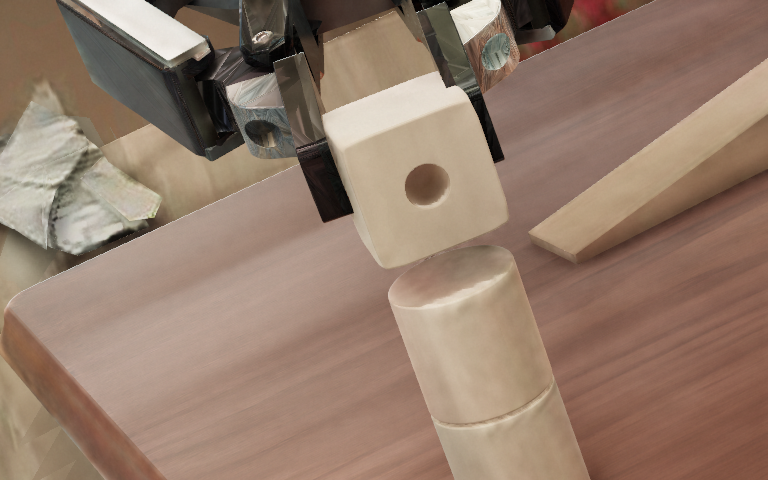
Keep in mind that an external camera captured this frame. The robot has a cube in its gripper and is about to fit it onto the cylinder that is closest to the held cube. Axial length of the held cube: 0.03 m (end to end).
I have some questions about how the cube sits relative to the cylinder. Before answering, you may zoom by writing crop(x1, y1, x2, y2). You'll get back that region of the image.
crop(290, 10, 650, 370)
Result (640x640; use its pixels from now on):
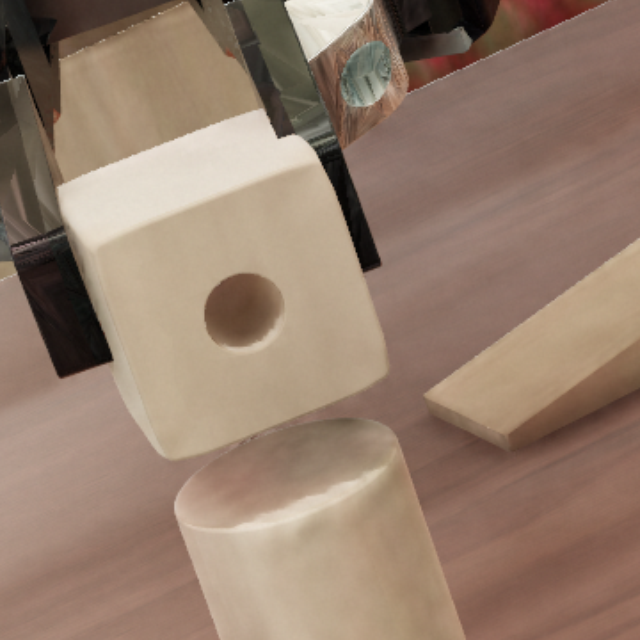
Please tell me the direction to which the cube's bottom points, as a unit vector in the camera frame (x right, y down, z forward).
[0.32, 0.89, 0.34]
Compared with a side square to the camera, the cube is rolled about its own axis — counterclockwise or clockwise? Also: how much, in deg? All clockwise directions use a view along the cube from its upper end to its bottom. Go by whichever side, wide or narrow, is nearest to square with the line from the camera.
Counterclockwise, 6.6°
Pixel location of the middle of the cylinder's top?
(284, 471)
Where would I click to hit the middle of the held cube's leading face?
(258, 393)
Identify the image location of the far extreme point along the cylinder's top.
(269, 430)
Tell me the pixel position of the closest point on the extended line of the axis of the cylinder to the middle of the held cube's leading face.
(257, 394)
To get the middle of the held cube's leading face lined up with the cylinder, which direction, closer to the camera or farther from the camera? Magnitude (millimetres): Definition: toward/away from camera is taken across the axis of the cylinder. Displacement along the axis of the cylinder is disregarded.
0 mm
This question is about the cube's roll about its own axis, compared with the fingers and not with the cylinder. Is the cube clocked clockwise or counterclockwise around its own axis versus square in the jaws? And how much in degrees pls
Counterclockwise, 7.6°
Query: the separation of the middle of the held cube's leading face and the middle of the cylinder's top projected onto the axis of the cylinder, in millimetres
11 mm
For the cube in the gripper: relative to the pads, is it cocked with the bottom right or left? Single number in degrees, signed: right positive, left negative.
-0.4
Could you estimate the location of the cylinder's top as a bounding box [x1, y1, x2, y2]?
[173, 415, 397, 528]
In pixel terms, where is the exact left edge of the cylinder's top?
(171, 510)
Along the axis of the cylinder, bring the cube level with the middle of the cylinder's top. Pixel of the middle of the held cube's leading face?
(285, 470)
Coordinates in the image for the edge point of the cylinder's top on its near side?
(299, 514)
